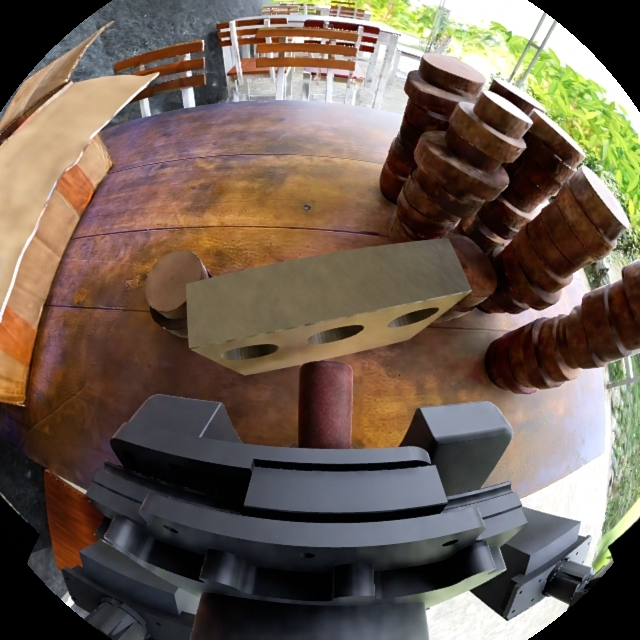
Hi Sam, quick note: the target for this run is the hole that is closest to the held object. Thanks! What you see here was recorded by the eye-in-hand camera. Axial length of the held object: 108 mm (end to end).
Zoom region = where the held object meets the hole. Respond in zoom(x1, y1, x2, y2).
zoom(210, 290, 430, 510)
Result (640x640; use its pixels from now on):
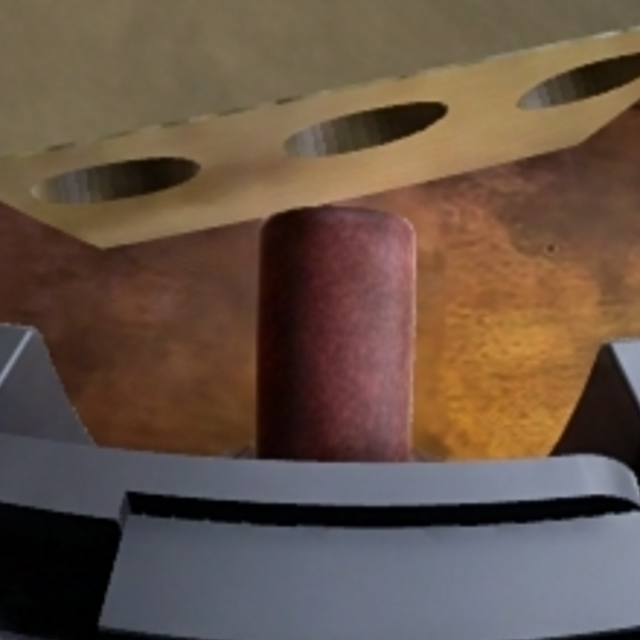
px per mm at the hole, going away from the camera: 1.2
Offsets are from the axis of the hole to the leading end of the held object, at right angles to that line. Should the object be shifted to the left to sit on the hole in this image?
No
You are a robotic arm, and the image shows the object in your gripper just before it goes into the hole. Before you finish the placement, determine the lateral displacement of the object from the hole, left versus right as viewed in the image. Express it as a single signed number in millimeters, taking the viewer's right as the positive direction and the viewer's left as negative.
-9.5 mm
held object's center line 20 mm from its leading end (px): (335, 309)
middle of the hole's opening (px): (365, 131)
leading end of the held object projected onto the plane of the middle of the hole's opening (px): (322, 150)
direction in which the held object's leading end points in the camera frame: [0.02, -0.95, 0.31]
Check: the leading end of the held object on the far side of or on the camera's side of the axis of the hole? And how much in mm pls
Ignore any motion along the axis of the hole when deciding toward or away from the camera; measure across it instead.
Unclear from this view: probably between 2.0 mm to the camera's side and 9.0 mm to the far side. A closer look or another angle would help.
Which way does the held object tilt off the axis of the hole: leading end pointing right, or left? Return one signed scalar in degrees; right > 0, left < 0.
14
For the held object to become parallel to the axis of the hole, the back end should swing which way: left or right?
right
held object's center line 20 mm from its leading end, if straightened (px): (358, 307)
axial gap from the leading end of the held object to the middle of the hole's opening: 13.9 mm
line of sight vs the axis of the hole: 77°
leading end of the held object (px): (337, 213)
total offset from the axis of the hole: 12.0 mm
